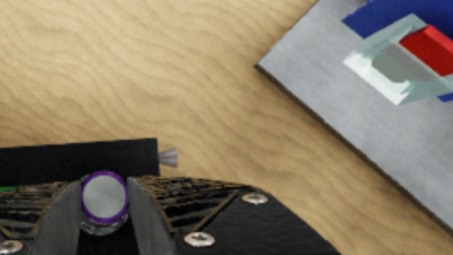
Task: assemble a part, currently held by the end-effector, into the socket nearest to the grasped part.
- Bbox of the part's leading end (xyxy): [80, 176, 129, 225]
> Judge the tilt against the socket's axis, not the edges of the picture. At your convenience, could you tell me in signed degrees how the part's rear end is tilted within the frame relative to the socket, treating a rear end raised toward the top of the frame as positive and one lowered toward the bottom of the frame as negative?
+10.6°
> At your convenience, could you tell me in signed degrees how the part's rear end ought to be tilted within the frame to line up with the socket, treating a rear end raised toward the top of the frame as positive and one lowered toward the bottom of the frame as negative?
-10.6°
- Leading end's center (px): (104, 200)
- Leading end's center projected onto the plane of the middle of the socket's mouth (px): (104, 199)
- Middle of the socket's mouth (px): (99, 203)
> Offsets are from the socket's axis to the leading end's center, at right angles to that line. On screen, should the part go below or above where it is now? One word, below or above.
below
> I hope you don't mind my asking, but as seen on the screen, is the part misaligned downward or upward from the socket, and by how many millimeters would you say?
Upward, 1 mm
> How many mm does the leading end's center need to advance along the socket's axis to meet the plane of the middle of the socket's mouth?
Can't tell exactly when looking along the axis: about 0 to 12 mm. A side view would settle it.
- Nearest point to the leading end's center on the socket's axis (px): (99, 204)
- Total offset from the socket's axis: 3 mm
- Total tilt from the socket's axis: 10.7 degrees
